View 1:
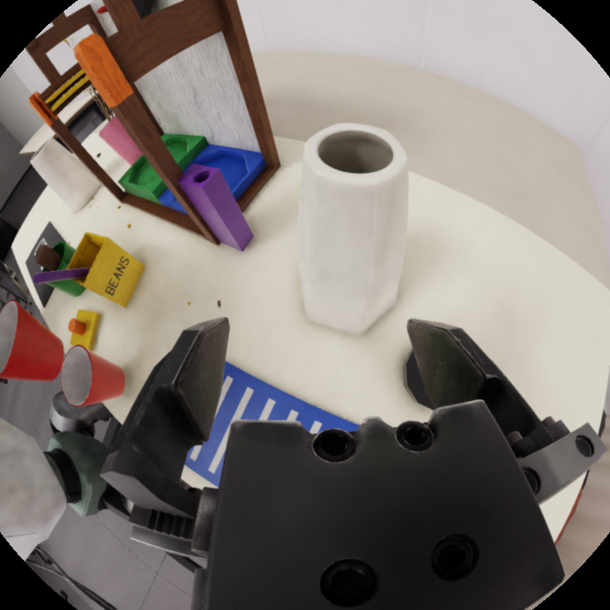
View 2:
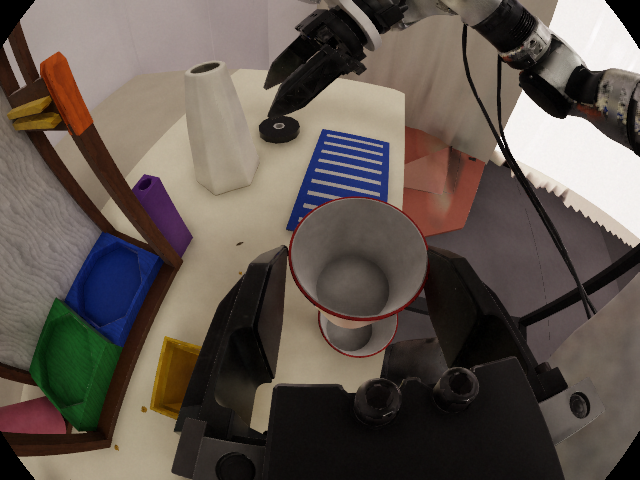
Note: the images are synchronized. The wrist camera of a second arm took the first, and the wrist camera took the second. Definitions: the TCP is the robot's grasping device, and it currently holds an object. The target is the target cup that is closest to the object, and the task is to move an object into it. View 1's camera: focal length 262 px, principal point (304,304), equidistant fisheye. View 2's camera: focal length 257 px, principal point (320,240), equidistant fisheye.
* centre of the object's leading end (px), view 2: (351,297)
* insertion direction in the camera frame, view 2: [-0.07, 0.52, 0.85]
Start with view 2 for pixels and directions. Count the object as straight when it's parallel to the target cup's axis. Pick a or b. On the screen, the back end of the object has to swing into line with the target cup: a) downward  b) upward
a
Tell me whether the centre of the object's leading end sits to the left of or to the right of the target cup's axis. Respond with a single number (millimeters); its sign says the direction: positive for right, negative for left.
-10.8
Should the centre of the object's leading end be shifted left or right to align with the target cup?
right
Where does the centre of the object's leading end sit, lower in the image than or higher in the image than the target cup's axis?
higher
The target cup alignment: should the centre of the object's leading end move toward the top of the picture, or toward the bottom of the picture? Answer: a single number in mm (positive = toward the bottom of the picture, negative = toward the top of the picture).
3.4
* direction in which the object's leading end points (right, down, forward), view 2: [0.03, 0.55, 0.84]
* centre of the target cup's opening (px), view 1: (75,375)
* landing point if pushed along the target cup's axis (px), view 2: (342,312)
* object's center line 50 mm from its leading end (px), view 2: (361,249)
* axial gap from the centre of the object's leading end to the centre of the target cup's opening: 29.9 mm
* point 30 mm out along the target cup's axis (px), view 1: (48,370)
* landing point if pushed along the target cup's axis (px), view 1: (79,365)
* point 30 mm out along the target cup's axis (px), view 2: (370,302)
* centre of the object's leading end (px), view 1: (52,358)
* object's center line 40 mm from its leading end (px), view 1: (12,342)
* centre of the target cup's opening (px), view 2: (359,316)
